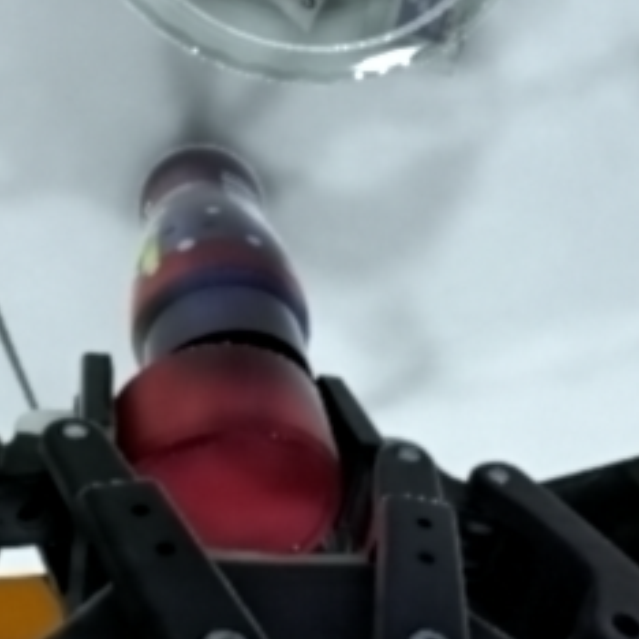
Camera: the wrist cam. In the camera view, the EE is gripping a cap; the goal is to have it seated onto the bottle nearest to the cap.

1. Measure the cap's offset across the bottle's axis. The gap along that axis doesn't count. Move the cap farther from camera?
No
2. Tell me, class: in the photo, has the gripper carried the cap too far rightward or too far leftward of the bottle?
It has carried it too far leftward.
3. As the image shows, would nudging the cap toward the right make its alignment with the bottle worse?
No
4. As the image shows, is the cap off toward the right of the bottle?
No
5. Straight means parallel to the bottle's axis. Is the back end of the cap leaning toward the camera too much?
Yes
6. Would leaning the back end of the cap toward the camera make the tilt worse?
Yes
